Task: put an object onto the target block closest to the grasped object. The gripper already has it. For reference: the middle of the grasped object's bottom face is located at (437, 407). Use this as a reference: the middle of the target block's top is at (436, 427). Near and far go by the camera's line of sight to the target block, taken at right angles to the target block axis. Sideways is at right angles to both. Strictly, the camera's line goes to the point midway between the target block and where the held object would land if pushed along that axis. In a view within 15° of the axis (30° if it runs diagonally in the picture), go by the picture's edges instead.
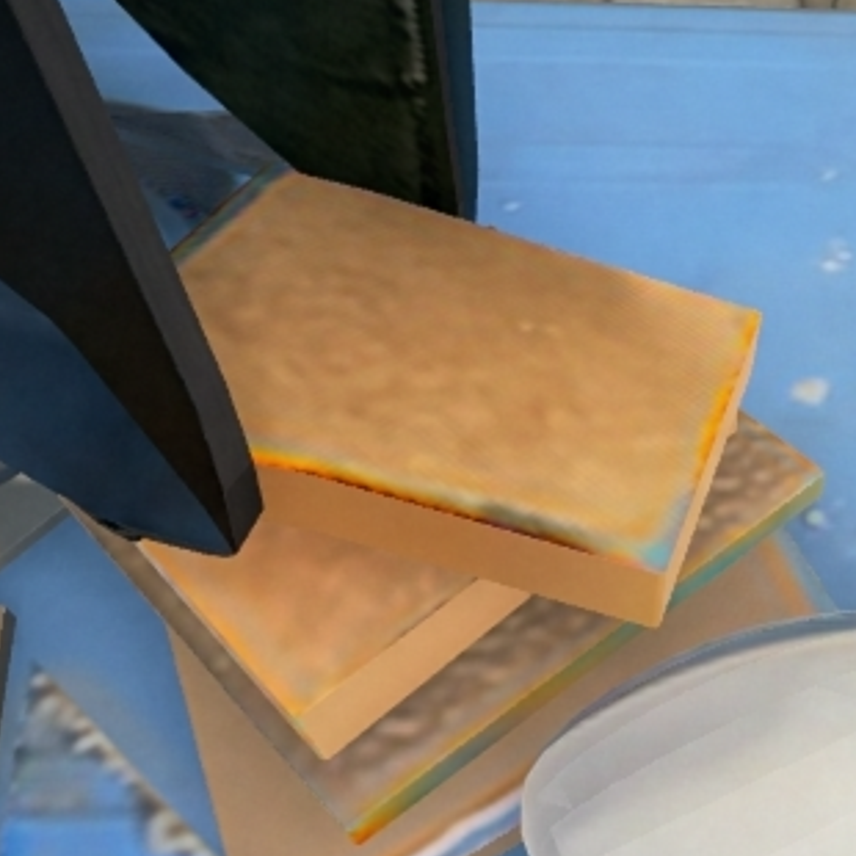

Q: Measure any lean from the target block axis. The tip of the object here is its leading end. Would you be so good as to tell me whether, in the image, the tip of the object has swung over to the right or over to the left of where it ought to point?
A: It has swung 6° over to the left.
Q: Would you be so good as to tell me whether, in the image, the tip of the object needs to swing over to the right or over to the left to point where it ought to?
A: It needs to swing 6° over to the right.
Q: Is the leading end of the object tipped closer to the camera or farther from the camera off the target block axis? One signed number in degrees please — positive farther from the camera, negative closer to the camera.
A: -2
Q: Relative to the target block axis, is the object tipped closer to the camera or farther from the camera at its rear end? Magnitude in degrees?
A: farther, 2 degrees
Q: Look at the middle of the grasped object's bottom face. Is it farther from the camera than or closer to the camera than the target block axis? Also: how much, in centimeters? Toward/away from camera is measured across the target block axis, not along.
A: closer, 0.3 cm
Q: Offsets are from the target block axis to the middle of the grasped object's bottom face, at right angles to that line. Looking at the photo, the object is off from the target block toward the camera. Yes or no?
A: Yes
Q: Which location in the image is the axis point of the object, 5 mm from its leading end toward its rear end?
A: (433, 369)
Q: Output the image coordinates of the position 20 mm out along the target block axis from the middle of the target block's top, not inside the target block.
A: (392, 277)
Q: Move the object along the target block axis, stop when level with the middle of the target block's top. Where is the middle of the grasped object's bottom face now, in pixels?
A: (448, 445)
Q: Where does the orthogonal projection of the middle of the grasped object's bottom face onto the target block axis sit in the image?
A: (425, 389)
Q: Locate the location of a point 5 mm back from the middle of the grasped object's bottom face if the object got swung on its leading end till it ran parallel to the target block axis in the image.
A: (427, 371)
